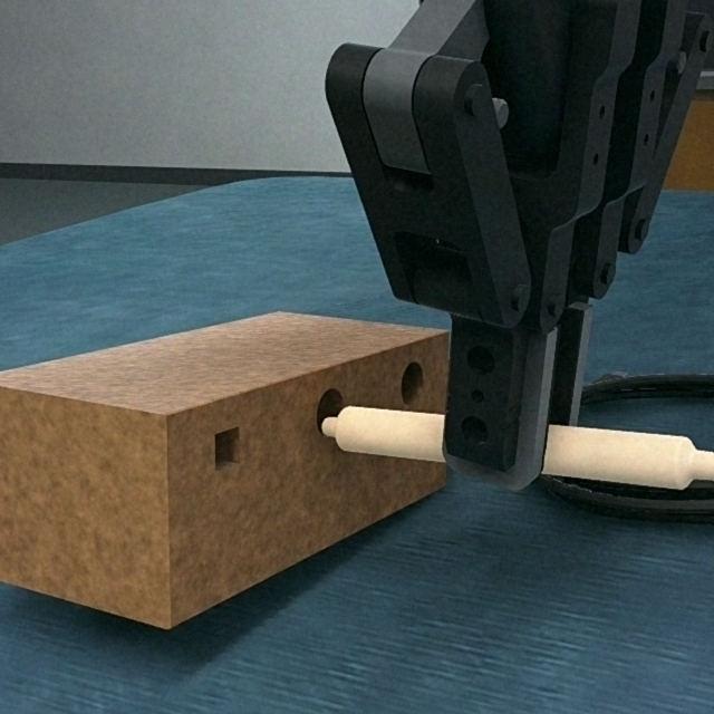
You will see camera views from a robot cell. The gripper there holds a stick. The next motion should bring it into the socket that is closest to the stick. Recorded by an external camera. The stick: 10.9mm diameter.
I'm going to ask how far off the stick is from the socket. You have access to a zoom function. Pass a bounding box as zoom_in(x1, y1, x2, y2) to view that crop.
zoom_in(230, 350, 460, 580)
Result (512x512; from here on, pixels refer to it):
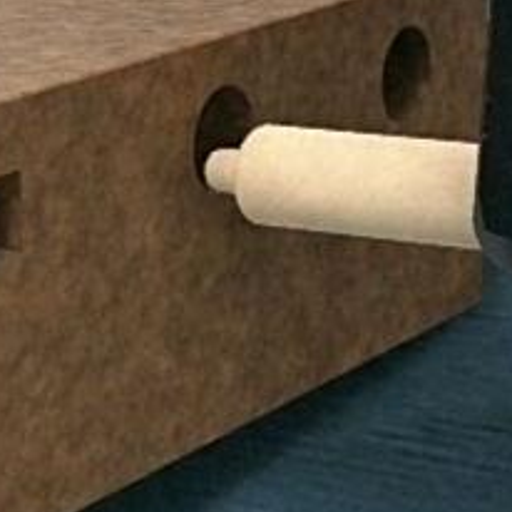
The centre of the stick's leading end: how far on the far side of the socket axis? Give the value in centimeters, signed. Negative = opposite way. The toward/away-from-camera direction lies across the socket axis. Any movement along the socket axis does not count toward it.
-0.6
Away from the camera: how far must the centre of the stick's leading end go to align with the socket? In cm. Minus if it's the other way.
0.6
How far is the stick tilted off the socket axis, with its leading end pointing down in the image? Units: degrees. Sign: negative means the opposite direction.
2.8
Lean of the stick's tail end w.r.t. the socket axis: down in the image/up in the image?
up
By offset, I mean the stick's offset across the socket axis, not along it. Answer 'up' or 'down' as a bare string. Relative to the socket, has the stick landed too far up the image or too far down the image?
down
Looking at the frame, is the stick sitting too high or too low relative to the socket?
Too low
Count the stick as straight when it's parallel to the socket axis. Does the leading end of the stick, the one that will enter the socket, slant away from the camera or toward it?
away
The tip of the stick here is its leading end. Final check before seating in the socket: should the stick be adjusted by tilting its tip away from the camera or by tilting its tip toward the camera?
It should be adjusted by tilting its tip 2.5° toward the camera.
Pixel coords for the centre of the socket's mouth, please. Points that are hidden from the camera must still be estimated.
[223, 139]
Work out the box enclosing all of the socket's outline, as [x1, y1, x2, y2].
[193, 84, 253, 194]
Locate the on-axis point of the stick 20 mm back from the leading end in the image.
[365, 185]
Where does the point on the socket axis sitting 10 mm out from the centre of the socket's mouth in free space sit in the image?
[298, 151]
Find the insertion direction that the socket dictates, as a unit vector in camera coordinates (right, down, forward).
[-0.85, -0.11, 0.52]
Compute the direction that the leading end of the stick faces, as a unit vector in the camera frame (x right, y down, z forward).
[-0.83, -0.05, 0.55]
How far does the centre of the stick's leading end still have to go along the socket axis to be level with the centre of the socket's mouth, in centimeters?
0.3 cm
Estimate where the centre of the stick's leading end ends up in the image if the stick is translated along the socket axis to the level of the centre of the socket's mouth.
[192, 166]
